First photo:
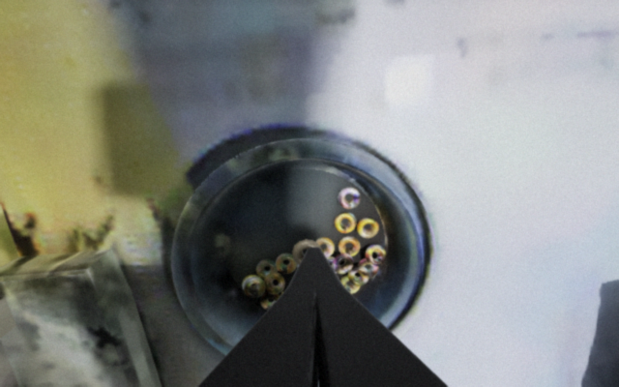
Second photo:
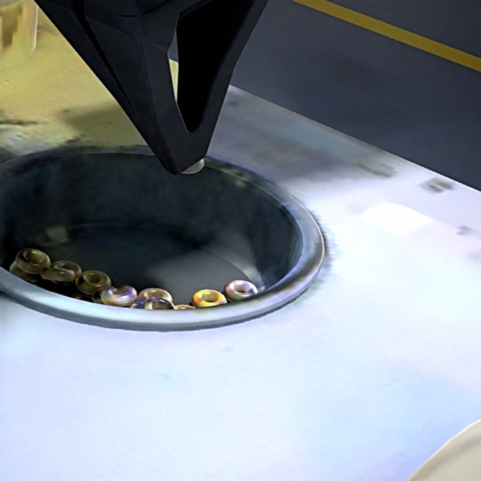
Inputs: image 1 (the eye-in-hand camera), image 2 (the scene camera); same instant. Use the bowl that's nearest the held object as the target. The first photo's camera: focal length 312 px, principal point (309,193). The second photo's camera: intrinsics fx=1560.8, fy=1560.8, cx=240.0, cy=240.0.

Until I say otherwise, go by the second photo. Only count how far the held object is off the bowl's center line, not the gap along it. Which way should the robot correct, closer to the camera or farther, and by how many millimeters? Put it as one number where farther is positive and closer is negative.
-13 mm
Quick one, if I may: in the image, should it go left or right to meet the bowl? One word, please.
left
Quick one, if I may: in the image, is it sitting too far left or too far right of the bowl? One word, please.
right
